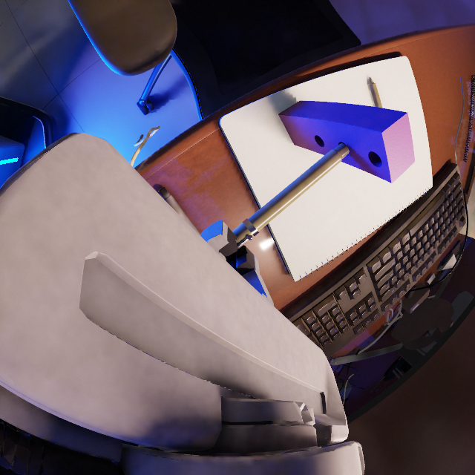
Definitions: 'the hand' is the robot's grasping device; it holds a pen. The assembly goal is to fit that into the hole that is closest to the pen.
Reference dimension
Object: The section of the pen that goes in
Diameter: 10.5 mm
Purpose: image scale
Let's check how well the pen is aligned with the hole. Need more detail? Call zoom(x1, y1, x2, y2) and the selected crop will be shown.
zoom(280, 120, 380, 220)
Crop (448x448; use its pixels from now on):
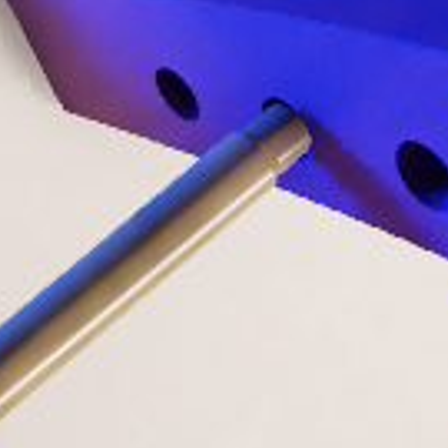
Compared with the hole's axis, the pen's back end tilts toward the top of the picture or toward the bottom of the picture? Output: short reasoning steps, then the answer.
Leading end at (291, 126)
50 mm back along its center line: (66, 316)
If it were straight, that would be at (58, 302)
The difference has a component of 16.5 px toward the bottom of the picture
At about 6.85 px/mm, that's 16.5 / 6.85 = 2.4 mm
Its back end leans asin(2.4 / 50) = 3° that way, so its leading end points toward the top of the picture
So: down
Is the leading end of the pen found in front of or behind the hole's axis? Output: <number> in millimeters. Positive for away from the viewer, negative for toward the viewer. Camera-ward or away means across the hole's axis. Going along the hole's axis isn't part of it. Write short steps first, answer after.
Leading end at (291, 126), hole at (287, 128)
Gap along the axis ≈ 1.4 mm
Pushed straight in, it lands at (297, 121)
Its miss has a component of 12.3 px toward the viewer
Scale that way ≈ 3.05 px/mm
Offset = 12.3 / 3.05 = 4.0 mm
So: -4.0
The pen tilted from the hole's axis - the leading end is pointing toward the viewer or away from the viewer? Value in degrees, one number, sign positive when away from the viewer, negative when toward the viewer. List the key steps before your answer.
Leading end at (291, 126)
50 mm back along its center line: (66, 316)
If it were straight, that would be at (58, 302)
The difference has a component of 2.1 px away from the viewer
At about 1.77 px/mm, that's 2.1 / 1.77 = 1.2 mm
Its back end leans asin(1.2 / 50) = 1° that way, so its leading end points toward the viewer
So: -1
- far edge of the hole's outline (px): (273, 138)
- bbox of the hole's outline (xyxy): [261, 97, 314, 159]
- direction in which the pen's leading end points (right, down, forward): [0.76, -0.64, -0.07]
